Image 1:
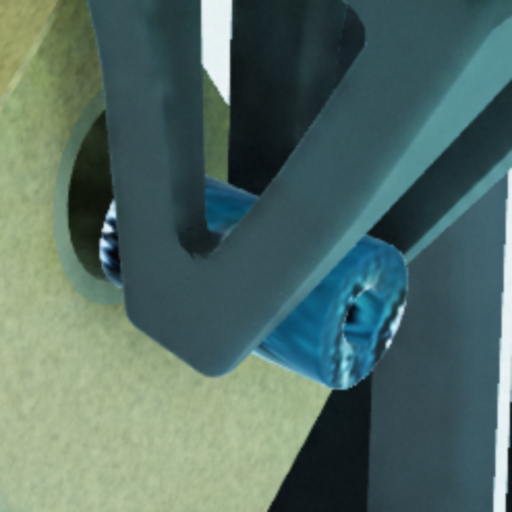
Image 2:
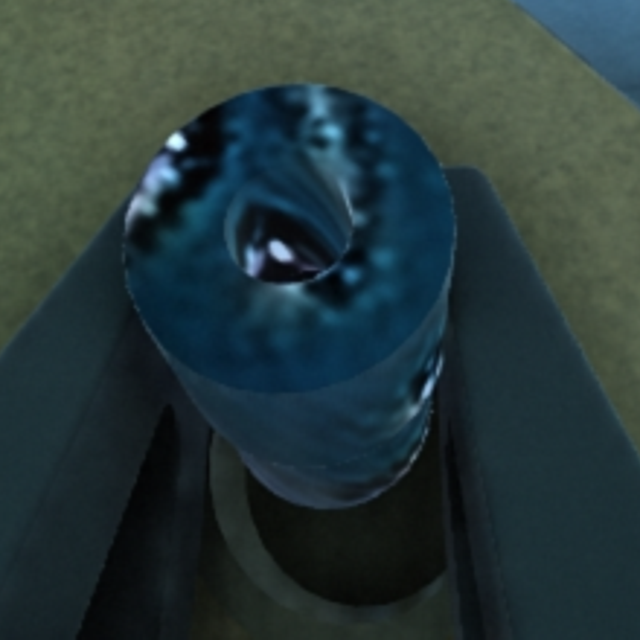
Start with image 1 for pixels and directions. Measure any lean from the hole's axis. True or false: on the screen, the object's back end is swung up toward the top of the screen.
False
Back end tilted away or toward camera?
away
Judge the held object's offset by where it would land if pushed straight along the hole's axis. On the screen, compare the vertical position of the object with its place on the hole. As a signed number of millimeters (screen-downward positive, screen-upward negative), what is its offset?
+4 mm
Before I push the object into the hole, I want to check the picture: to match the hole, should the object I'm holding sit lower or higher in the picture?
higher
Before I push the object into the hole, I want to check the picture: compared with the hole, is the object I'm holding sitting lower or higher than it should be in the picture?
lower
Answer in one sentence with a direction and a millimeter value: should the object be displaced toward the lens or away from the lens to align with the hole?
It should be displaced 3 mm toward the lens.
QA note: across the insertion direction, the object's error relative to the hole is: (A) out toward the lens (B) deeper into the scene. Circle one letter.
B
